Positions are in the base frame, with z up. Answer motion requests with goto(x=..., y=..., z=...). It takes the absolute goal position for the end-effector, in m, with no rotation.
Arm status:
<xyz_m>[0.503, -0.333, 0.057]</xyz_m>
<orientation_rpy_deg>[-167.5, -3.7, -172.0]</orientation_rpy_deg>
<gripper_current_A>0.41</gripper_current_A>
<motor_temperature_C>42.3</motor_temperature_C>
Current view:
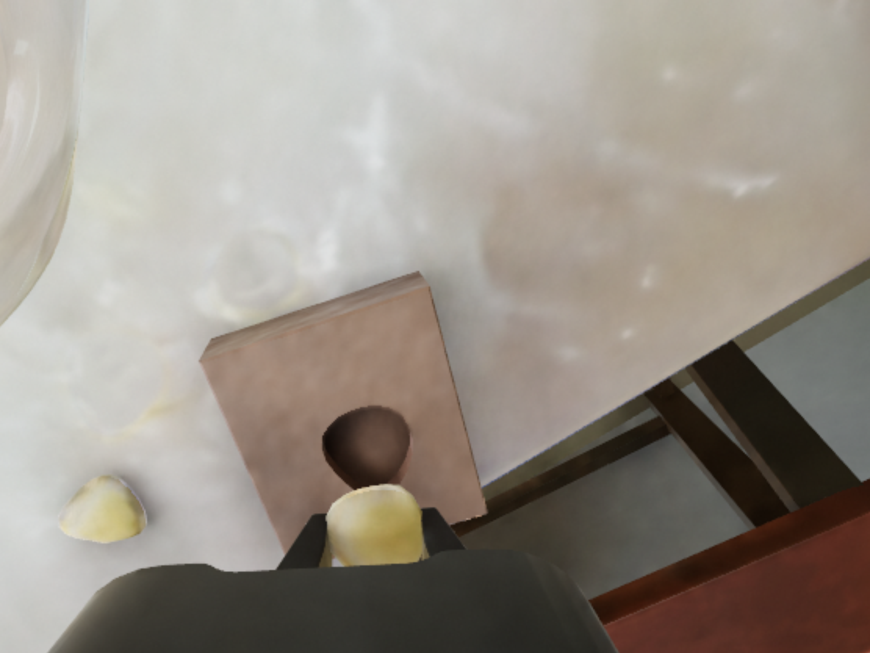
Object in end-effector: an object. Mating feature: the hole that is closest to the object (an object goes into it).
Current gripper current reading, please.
0.41 A
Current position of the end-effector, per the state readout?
[0.503, -0.333, 0.057]
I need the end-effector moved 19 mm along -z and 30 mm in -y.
goto(x=0.503, y=-0.363, z=0.038)
